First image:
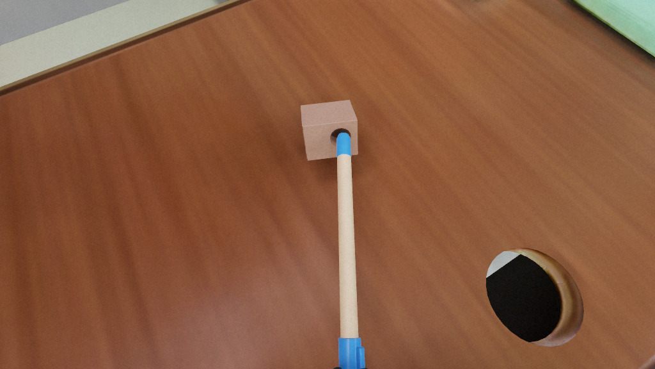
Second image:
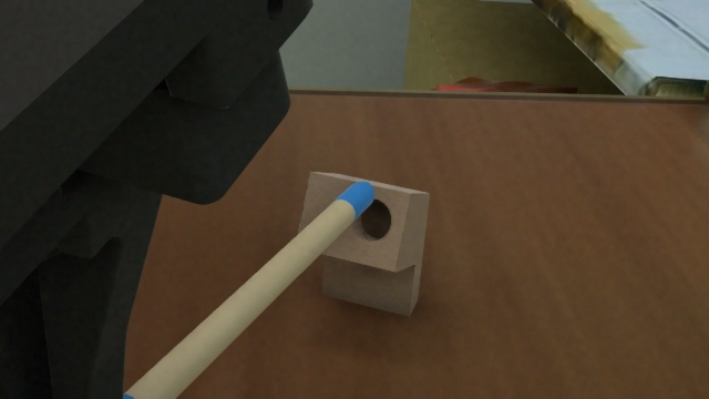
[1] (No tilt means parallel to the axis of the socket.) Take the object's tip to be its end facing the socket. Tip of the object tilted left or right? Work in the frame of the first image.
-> Right

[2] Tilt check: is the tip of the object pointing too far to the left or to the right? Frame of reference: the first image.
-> right

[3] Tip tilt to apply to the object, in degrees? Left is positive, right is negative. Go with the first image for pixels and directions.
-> +11.7°

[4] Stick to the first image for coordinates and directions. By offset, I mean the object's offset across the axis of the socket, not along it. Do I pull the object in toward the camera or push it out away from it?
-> Push it out away from the camera, 9.2 mm.

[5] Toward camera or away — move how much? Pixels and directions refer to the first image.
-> 9.2 mm away from the camera.

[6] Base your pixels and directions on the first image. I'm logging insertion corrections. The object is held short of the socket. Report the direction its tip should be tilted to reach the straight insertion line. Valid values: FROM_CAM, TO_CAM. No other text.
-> FROM_CAM

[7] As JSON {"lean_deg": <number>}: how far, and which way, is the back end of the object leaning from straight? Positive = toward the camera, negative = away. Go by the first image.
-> {"lean_deg": -25.5}
